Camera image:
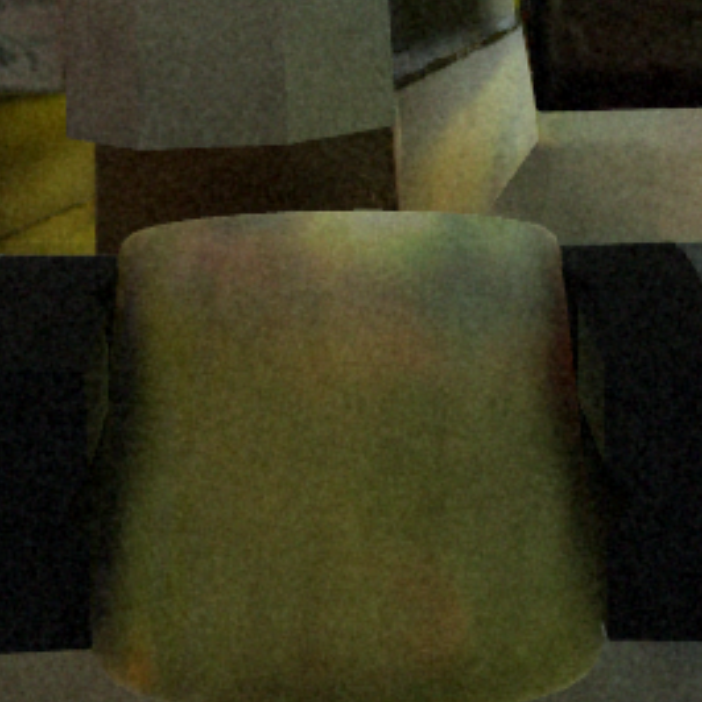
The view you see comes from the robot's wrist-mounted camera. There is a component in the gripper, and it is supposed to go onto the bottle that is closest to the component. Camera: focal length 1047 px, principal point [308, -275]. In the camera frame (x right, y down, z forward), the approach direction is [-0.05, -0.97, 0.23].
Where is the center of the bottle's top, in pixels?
[238, 122]

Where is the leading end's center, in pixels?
[337, 235]

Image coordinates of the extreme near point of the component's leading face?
[350, 207]

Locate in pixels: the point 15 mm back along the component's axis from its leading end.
[343, 469]

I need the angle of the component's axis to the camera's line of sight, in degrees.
85

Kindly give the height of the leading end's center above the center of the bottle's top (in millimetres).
8

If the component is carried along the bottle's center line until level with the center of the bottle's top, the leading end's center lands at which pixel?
[332, 125]

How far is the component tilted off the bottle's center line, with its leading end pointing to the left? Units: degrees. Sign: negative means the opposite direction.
-2

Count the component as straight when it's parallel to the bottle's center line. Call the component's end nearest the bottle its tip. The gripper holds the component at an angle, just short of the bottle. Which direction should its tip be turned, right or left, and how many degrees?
Left, 2 degrees

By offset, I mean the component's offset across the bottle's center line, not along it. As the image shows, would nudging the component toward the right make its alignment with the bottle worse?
Yes

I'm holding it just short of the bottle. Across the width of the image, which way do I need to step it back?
To the left.

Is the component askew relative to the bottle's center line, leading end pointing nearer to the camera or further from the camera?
Further

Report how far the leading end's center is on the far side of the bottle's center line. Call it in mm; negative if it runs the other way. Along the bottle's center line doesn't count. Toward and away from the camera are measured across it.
-5

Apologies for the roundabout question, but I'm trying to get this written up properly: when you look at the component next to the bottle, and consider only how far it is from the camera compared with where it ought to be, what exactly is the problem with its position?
It's too close to the camera

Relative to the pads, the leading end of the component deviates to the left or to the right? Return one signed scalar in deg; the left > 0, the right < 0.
0
